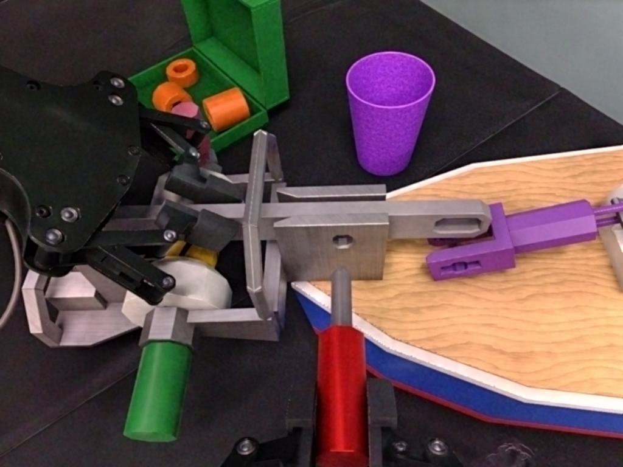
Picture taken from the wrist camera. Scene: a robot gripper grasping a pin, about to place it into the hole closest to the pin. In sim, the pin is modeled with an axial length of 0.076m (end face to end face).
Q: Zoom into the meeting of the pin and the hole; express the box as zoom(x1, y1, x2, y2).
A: zoom(220, 160, 420, 360)
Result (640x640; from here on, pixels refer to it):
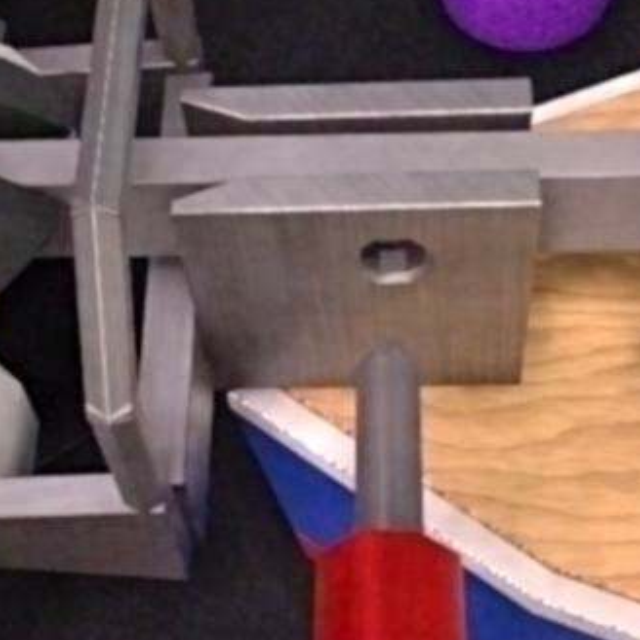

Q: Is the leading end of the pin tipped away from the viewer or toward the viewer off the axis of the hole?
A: Away

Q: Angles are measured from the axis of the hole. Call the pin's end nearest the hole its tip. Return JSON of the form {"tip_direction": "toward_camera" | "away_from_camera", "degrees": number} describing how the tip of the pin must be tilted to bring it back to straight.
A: {"tip_direction": "toward_camera", "degrees": 12}

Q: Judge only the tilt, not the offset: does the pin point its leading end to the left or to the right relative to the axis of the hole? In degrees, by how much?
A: 0°

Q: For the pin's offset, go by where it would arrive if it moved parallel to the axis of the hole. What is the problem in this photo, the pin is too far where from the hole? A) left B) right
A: A

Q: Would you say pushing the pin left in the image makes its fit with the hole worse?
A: Yes

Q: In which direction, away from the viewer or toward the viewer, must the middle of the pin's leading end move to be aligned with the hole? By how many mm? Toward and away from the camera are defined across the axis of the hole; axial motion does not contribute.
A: 9 mm away

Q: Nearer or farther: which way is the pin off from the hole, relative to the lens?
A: Nearer

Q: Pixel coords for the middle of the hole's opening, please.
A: [393, 260]

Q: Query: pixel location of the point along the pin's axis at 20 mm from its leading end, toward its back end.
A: [389, 473]

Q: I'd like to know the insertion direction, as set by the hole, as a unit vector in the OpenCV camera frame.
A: [0.03, -0.83, 0.56]

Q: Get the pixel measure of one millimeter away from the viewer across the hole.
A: 3.8

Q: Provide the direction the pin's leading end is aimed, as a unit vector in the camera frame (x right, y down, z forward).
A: [0.04, -0.70, 0.71]

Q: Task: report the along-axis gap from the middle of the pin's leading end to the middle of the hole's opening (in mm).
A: 19

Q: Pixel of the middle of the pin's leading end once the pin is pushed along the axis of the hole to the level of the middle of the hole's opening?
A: [386, 224]

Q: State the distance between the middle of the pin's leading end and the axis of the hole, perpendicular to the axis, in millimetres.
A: 9
